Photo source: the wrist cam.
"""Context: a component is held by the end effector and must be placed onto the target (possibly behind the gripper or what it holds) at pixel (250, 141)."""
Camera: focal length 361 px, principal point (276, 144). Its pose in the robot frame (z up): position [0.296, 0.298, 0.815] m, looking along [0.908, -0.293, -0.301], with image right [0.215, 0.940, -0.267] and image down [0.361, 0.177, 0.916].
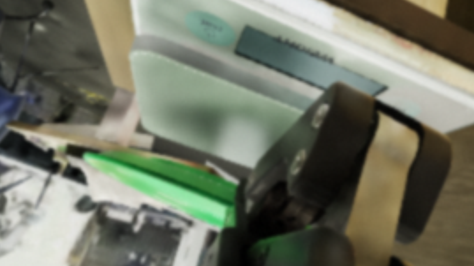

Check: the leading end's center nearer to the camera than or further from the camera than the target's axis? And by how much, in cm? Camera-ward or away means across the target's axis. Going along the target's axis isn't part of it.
Hard to tell from this view: probably between 0.1 cm nearer and 1.7 cm further. A closer look or another angle would help.
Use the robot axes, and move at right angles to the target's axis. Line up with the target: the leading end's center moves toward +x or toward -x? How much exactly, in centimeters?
Unclear from this view: probably between 0.9 cm -x and 0.2 cm +x. I'd look again from closer, or from another side.
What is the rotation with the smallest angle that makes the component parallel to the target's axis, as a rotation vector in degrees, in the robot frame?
[-6, 2, 0]
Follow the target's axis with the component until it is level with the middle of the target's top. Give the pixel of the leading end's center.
(247, 143)
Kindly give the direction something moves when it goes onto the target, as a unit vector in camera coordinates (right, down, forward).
[0.27, -0.92, 0.30]
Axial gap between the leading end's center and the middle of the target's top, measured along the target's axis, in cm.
3.9 cm
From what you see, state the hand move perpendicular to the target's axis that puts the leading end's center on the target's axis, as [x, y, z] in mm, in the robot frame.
[-5.8, 3.7, 0.0]
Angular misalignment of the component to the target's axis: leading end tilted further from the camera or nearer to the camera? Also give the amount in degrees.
0°
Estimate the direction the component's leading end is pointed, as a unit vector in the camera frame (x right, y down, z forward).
[0.37, -0.88, 0.31]
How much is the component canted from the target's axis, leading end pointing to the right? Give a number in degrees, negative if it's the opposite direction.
+6
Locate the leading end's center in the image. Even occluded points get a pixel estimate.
(230, 197)
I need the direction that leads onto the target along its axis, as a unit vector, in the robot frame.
[0.00, 0.00, -1.00]
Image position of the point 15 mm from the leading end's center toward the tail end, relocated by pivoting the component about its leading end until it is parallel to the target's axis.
(223, 220)
